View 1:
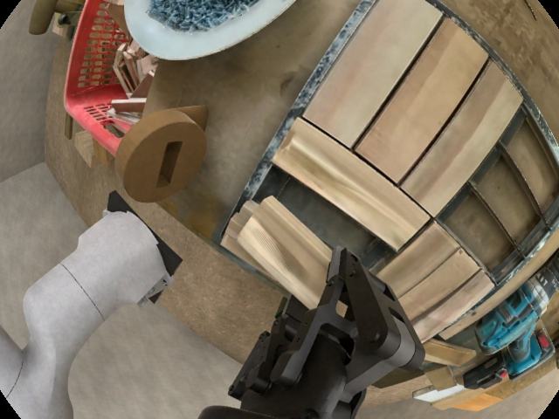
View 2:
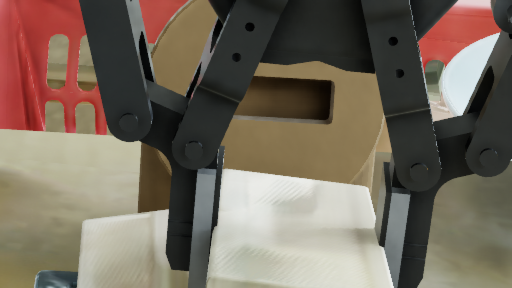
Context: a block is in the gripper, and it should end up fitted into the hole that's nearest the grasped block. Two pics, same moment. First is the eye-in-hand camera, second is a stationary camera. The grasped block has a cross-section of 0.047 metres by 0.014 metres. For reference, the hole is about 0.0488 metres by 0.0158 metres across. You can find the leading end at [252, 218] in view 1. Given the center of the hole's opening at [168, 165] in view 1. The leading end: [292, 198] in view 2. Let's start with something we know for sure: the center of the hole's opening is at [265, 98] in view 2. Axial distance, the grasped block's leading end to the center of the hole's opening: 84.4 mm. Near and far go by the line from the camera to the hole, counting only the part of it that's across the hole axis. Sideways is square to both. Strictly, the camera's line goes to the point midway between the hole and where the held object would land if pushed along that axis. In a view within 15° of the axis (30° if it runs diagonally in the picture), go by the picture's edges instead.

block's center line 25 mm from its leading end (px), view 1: [275, 240]
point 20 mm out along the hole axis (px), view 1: [180, 179]
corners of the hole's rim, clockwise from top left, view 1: [167, 142], [183, 140], [169, 185], [155, 188]
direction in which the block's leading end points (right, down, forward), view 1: [-0.72, -0.67, 0.15]
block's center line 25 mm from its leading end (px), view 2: [293, 214]
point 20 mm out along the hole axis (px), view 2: [267, 103]
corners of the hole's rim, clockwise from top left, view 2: [197, 72], [335, 80], [332, 124], [195, 117]
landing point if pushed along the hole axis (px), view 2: [278, 166]
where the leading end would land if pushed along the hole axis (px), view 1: [191, 156]
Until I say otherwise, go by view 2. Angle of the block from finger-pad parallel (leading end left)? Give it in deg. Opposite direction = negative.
0
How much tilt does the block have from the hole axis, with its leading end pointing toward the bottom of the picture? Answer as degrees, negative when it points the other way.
-3
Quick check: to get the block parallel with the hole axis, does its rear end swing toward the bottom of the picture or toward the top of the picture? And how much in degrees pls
up, 3°
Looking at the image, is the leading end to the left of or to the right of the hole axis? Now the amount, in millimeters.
right, 5 mm
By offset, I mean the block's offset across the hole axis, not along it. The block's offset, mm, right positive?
5 mm
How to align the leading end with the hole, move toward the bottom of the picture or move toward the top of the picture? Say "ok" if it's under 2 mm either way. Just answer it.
up
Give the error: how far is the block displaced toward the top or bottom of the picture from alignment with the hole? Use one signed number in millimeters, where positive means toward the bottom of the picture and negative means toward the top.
+24 mm
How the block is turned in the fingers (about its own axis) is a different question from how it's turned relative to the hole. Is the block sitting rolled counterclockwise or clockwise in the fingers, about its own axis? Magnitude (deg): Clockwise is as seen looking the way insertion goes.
clockwise, 2°
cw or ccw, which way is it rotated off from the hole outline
cw
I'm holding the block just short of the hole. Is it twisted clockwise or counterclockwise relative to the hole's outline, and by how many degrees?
Clockwise, 4 degrees.
